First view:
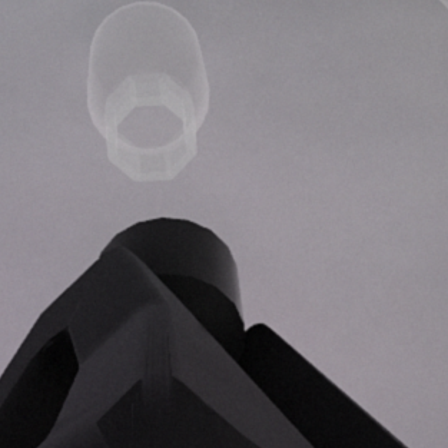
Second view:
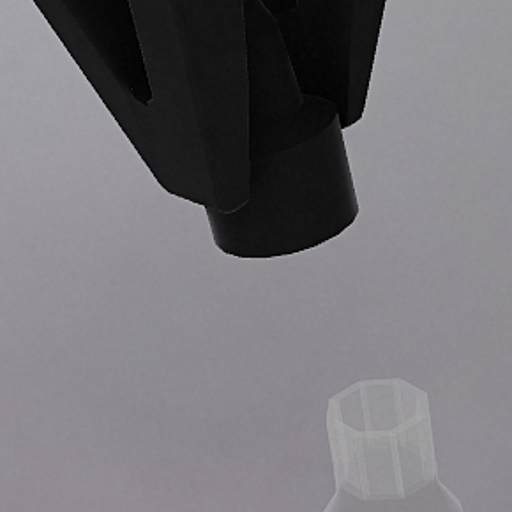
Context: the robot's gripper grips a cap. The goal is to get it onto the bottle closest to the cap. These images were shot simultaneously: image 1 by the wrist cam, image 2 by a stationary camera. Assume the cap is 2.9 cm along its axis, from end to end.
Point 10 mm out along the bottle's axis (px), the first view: x=153, y=165
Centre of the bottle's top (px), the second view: x=376, y=407
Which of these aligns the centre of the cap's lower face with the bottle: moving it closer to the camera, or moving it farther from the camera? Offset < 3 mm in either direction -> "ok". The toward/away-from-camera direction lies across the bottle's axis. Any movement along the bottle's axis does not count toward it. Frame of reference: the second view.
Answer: ok
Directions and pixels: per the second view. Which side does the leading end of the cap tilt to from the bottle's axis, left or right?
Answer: Right
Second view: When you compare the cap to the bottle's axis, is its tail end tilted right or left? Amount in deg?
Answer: Left, 5°
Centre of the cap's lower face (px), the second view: x=286, y=222
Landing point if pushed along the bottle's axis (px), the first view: x=158, y=190
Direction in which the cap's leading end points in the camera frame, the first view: [-0.01, -0.54, 0.84]
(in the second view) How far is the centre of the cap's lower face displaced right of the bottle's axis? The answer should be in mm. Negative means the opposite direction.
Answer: -8.1
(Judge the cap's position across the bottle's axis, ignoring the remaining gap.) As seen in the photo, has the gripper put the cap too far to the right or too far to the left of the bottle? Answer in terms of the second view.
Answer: It has put it too far to the left.
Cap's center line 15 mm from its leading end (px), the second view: x=257, y=112
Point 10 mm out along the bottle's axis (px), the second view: x=368, y=344
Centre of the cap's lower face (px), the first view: x=166, y=279
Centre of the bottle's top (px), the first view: x=151, y=140
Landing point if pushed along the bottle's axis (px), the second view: x=315, y=413
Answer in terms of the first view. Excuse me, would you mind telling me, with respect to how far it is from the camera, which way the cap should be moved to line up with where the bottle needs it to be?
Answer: Nearer the camera
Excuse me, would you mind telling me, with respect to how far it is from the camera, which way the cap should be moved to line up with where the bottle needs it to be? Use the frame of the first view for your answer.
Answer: Nearer the camera
